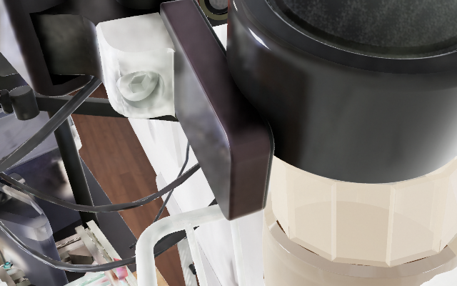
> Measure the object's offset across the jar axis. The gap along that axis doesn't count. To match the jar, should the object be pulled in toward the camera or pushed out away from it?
Pushed out
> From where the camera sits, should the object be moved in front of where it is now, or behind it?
behind
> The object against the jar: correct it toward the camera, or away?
away
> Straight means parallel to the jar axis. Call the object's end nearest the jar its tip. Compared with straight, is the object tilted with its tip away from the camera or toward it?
It's tilted with its tip away from the camera.
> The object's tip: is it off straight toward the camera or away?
Away, by 16.5°.
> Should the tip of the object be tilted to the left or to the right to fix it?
The tip should be tilted to the right.
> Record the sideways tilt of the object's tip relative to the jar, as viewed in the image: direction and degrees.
Left, 11.3°
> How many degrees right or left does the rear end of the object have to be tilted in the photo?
11.3° left.
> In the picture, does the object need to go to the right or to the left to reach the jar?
It needs to go to the right.
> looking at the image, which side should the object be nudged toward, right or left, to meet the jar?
right
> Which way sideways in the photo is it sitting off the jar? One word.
left
